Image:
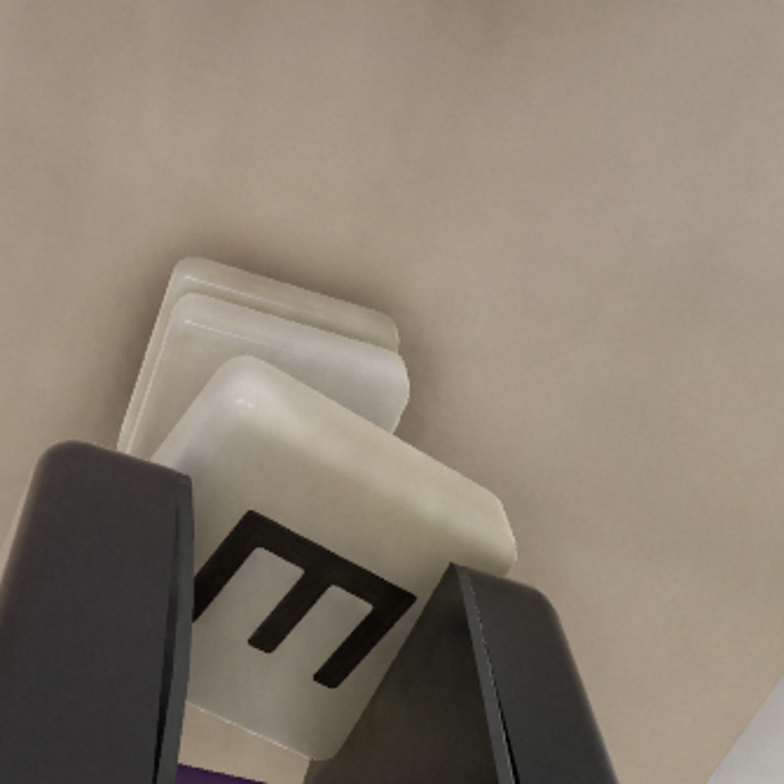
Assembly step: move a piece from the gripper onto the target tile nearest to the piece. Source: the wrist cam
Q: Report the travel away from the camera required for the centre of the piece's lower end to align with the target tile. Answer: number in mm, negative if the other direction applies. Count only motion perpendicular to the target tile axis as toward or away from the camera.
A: 7.7
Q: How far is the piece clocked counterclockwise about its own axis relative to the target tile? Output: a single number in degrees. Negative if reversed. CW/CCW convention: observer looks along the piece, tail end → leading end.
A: -15.7
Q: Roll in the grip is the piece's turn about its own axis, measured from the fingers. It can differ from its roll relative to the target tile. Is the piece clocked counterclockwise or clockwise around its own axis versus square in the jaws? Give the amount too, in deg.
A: clockwise, 11.9°
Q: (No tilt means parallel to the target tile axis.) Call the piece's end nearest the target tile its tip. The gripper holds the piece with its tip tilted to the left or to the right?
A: The tip is tilted to the left.
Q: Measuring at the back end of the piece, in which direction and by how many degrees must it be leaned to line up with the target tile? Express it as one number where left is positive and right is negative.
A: +1.8°
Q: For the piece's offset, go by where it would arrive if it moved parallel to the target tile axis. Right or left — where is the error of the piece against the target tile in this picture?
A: Right
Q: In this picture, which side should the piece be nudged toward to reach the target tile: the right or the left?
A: It should be nudged toward the left.
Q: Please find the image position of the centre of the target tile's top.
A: (259, 454)
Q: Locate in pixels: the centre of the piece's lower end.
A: (282, 543)
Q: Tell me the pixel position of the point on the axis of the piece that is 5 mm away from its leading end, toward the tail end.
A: (286, 601)
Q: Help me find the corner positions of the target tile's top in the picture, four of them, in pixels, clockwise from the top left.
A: (174, 313), (419, 385), (333, 577), (106, 519)
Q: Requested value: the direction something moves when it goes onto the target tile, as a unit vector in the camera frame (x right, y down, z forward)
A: [-0.03, -0.43, 0.90]
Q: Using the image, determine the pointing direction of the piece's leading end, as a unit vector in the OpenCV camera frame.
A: [-0.06, -0.43, 0.90]
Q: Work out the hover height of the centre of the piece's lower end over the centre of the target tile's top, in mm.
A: 20.7 mm
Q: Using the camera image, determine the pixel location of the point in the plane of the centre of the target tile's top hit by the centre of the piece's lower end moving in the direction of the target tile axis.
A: (280, 368)
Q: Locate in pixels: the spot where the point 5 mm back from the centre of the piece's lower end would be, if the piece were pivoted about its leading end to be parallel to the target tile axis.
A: (283, 601)
